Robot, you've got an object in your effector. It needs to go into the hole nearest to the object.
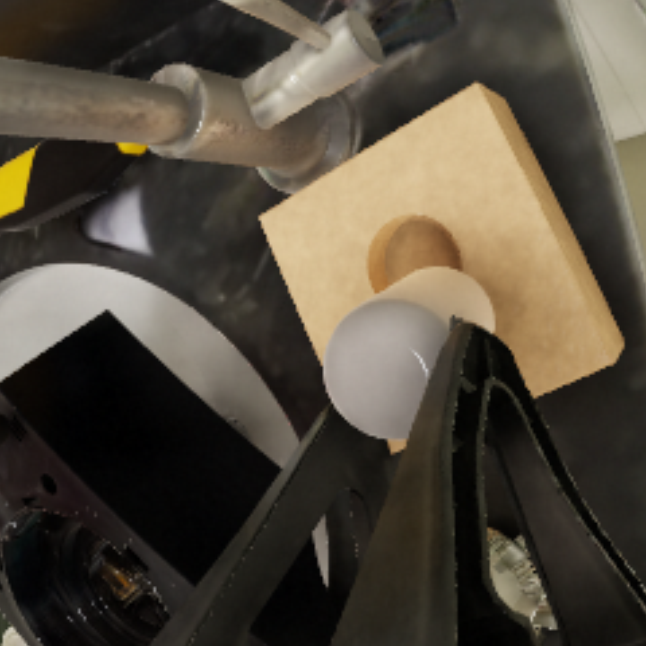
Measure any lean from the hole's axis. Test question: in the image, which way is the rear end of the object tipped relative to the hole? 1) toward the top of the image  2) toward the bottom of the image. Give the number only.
2
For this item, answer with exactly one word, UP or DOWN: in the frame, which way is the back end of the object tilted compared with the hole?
DOWN
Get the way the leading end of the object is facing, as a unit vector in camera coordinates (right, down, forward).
[0.26, -0.09, 0.96]
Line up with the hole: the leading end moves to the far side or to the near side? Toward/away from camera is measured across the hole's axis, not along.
Far side
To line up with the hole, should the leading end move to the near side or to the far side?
Far side
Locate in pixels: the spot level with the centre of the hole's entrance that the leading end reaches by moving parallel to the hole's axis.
(460, 312)
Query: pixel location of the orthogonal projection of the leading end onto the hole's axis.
(389, 269)
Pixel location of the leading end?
(440, 320)
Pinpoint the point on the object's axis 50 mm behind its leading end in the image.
(390, 373)
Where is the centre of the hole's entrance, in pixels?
(413, 265)
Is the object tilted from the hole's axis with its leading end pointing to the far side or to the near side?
Far side
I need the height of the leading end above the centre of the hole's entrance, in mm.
15.9 mm
